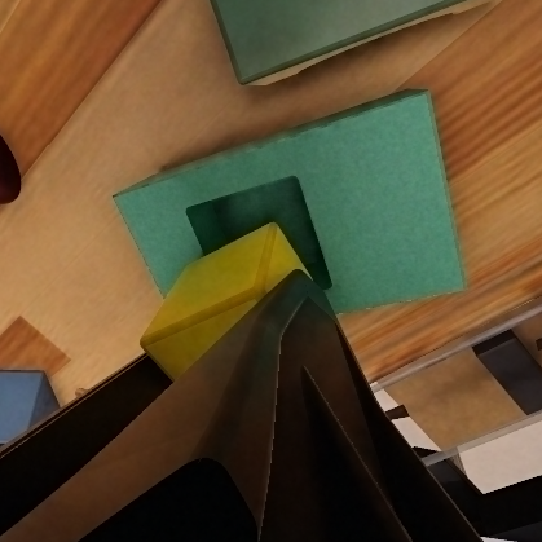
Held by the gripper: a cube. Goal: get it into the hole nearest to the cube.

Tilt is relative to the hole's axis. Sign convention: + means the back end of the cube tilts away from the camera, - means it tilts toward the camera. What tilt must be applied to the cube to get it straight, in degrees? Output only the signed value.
-2.1
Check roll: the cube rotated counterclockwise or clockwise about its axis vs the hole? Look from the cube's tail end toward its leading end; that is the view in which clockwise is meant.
Counterclockwise
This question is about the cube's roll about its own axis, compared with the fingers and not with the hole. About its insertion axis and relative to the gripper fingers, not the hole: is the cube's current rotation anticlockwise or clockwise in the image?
clockwise
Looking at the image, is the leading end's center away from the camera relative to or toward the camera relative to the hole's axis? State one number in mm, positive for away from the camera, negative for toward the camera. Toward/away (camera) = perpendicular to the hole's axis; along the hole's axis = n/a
9.7
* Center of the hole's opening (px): (259, 248)
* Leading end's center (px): (258, 286)
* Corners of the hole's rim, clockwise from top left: (183, 208), (296, 174), (333, 287), (228, 310)
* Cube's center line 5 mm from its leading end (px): (255, 297)
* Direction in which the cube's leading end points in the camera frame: [0.10, -0.41, 0.90]
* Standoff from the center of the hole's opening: 2.0 mm
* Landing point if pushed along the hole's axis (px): (260, 282)
